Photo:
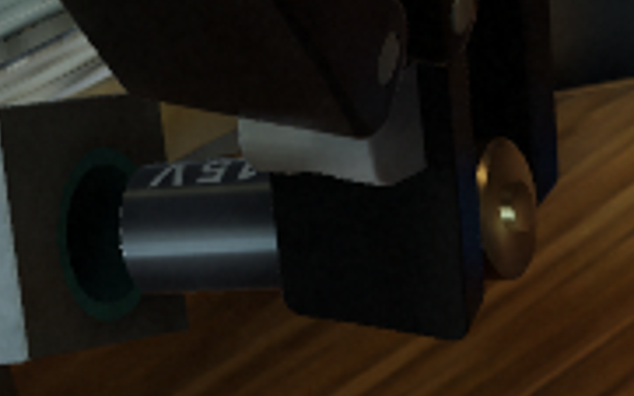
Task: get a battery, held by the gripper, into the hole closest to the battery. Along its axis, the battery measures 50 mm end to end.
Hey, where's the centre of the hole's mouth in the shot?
(106, 233)

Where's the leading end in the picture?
(144, 228)

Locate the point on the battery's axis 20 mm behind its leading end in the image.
(292, 218)

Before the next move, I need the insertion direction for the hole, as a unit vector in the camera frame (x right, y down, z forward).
[-0.77, 0.08, 0.64]

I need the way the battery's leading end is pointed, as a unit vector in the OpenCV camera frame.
[-0.86, 0.06, 0.51]

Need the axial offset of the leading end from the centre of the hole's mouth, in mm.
6.4

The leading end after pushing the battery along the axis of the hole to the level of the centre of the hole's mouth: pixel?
(104, 233)

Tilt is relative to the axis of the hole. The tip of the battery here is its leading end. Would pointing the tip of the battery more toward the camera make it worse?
Yes

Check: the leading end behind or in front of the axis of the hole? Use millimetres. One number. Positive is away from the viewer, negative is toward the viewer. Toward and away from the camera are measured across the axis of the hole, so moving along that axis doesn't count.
-0.3

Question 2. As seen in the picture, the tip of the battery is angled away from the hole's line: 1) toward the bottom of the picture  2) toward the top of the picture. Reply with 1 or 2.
2

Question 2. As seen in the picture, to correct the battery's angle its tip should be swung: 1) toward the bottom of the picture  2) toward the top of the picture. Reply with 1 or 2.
1
